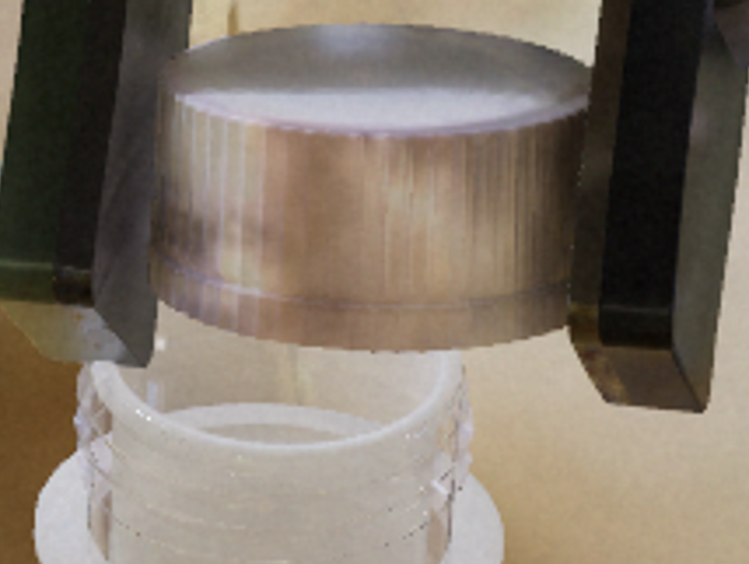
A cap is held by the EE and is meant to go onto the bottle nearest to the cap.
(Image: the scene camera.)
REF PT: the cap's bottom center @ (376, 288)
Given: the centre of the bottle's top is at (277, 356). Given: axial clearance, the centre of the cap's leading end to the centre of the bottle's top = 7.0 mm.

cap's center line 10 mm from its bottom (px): (380, 143)
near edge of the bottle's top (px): (271, 457)
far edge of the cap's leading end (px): (379, 224)
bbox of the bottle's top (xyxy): [91, 260, 463, 455]
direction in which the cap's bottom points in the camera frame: [-0.02, 0.95, 0.30]
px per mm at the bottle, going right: 14.9
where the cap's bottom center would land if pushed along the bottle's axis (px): (371, 376)

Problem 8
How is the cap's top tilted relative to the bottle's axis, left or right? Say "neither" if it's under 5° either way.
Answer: neither

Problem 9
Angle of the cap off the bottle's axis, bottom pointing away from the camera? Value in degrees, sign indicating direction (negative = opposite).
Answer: -15

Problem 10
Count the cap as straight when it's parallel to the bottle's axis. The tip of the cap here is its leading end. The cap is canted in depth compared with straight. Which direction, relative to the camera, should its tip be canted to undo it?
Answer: Away from the camera

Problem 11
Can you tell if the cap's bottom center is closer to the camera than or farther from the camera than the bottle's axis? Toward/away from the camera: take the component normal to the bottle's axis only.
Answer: closer

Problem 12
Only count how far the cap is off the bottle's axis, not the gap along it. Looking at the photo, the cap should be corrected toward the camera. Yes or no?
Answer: No
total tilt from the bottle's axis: 15°
